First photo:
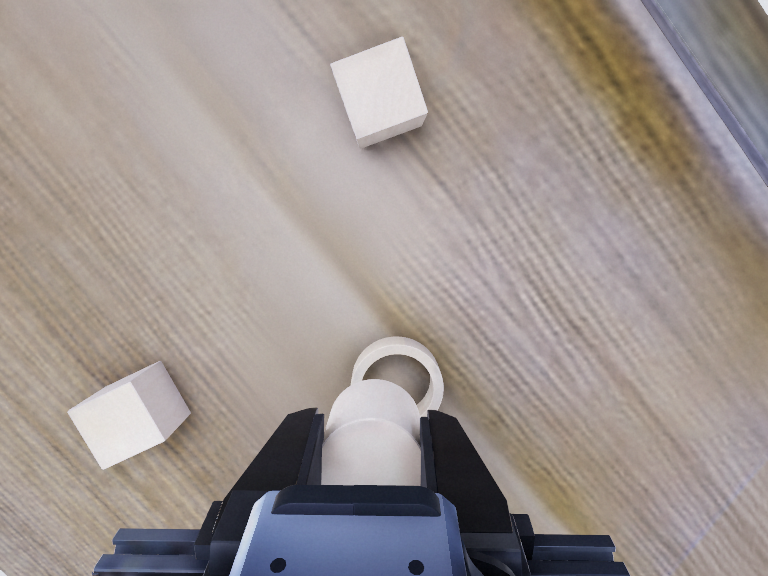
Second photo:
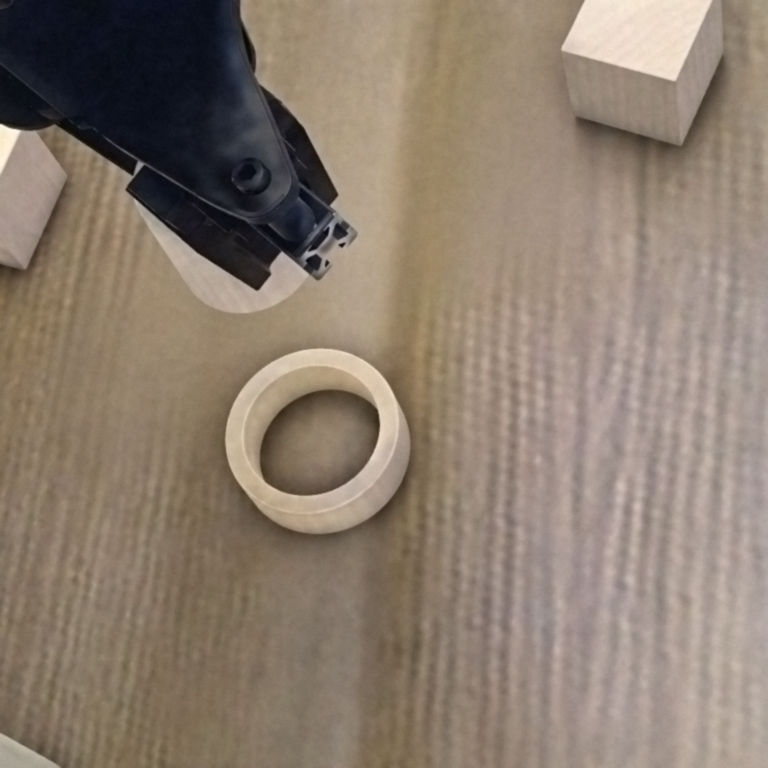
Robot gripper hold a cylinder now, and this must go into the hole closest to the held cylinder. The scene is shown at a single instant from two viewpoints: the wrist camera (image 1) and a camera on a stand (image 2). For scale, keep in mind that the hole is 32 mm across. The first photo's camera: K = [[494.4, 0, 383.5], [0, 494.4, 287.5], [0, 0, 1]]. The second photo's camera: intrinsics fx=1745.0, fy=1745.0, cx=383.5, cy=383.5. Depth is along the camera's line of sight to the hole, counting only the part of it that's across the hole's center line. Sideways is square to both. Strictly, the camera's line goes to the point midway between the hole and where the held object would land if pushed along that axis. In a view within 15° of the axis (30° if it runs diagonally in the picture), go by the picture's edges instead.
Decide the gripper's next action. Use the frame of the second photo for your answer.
Shift the cylinder 8.7 mm left and 12.1 mm closer to the camera. Then slide it straight in.
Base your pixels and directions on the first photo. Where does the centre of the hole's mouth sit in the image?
(397, 389)
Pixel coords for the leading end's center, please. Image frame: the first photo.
(374, 422)
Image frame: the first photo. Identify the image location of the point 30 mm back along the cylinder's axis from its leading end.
(371, 470)
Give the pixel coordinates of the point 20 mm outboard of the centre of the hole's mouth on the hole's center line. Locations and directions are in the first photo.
(398, 407)
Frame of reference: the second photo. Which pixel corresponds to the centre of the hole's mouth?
(310, 428)
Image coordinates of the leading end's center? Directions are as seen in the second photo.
(250, 250)
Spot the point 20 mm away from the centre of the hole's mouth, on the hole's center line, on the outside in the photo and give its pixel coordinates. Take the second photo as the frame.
(289, 395)
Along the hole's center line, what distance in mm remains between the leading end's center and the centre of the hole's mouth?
60.9 mm
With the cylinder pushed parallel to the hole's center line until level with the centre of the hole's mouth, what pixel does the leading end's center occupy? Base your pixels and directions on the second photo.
(319, 370)
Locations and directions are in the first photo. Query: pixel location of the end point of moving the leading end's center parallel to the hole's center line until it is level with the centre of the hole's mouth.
(376, 364)
